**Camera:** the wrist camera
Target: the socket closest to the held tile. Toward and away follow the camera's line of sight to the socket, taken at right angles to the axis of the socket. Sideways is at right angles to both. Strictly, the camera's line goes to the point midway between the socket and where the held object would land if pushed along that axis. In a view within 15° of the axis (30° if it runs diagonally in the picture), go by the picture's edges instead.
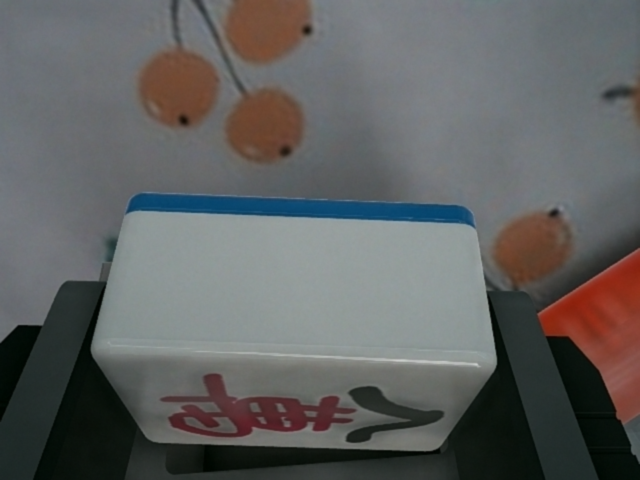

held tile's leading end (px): (296, 379)
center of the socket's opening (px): (302, 392)
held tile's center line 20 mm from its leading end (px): (297, 320)
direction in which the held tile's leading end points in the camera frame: [-0.04, 0.57, 0.82]
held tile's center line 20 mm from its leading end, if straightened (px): (270, 318)
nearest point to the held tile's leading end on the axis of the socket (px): (295, 377)
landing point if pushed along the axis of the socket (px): (303, 394)

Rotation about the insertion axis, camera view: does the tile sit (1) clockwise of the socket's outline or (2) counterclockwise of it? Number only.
1

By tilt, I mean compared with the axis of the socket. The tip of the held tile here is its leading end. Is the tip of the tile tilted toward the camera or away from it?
away

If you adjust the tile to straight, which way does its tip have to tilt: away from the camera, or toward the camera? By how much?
Toward the camera, 5 degrees

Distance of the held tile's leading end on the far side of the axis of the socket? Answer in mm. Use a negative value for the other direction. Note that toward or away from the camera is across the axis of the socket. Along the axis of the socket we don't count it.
-0.3

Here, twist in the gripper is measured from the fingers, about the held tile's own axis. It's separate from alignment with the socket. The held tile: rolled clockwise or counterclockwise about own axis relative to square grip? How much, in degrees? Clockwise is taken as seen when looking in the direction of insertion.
1° clockwise
